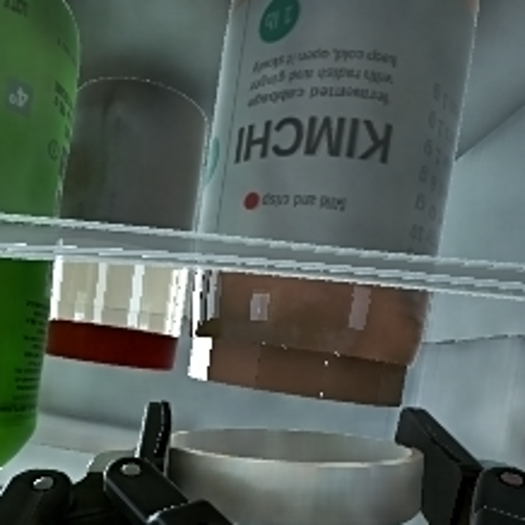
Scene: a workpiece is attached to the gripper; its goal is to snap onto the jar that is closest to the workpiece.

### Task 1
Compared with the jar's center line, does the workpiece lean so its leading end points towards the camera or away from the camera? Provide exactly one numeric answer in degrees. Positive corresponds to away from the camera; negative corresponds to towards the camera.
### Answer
0.3

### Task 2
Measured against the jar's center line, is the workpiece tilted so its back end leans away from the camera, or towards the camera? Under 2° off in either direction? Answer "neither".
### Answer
neither

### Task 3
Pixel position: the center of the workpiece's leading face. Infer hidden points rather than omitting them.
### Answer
(285, 442)

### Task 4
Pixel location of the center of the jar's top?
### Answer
(290, 389)

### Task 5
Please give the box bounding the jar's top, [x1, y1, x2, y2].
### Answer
[189, 375, 398, 407]

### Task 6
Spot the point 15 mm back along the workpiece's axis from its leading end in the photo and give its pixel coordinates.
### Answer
(284, 492)

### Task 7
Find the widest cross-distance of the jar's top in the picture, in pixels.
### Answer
211 px

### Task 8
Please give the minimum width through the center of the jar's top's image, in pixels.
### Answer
9 px

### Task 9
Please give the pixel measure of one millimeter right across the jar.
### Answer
3.1

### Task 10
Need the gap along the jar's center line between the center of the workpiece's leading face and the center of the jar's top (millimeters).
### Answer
14.9 mm

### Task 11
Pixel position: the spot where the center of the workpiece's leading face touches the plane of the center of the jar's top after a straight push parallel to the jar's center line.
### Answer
(293, 392)
